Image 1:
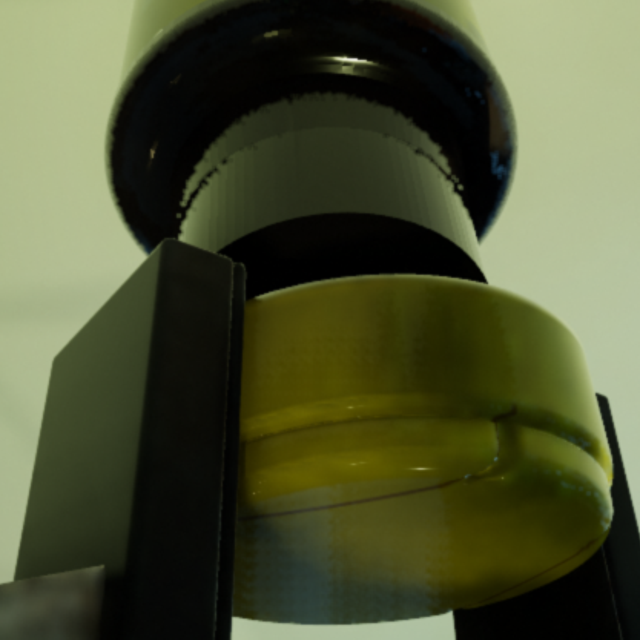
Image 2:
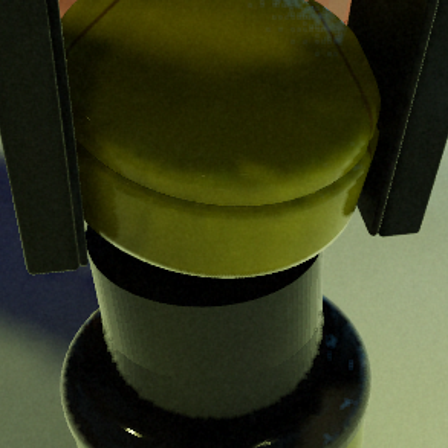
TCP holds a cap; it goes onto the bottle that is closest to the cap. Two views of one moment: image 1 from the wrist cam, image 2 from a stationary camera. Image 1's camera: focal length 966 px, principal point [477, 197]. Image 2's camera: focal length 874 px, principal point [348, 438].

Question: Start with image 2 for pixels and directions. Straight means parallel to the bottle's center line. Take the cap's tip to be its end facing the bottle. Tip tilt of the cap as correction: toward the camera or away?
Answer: As correction, the tip should be tilted 11° toward the camera.
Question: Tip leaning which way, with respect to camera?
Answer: Away from the camera.
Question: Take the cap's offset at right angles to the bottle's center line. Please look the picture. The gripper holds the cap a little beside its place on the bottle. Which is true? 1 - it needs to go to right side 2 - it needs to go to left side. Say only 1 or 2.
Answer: 2
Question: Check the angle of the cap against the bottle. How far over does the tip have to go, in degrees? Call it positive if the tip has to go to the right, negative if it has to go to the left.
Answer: +7°
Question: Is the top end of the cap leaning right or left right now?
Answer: Right
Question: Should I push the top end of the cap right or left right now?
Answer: Left
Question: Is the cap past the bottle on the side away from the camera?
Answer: Yes
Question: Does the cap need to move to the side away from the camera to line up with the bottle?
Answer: No
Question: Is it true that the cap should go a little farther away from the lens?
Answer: No
